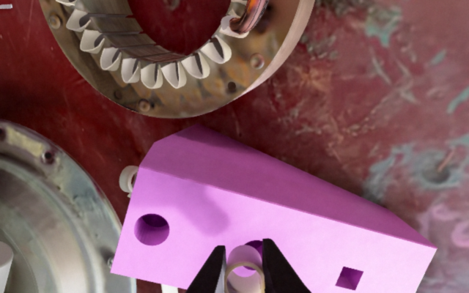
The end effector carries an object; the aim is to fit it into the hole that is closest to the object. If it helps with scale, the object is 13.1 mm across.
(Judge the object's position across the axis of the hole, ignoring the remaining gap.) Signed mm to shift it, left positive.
-4.9 mm
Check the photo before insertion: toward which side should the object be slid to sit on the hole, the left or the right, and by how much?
The right, 4.9 mm
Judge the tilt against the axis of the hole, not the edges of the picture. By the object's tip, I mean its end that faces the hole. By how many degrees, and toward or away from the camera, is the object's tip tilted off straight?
20 degrees, away from the camera.
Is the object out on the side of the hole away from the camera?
No
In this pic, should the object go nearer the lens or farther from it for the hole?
Farther
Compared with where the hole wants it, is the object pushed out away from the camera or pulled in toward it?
Pulled in
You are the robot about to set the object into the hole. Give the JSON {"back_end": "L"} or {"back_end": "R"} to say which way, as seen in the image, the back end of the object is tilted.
{"back_end": "L"}
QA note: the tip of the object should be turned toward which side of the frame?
Left
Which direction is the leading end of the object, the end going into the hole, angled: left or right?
right
